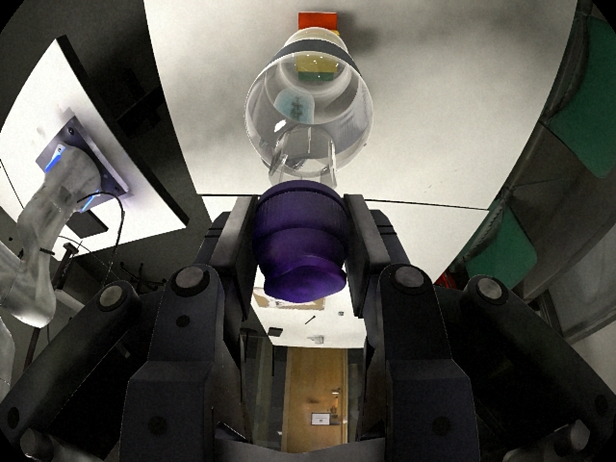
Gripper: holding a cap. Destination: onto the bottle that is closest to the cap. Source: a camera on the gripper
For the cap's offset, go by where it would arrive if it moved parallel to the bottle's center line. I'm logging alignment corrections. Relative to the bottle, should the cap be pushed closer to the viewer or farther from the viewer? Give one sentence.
It should be pushed closer to the viewer.
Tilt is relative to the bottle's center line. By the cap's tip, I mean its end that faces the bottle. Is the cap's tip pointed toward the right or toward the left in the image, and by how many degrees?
Toward the left, 4°
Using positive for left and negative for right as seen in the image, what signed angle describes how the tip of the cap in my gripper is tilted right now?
4°
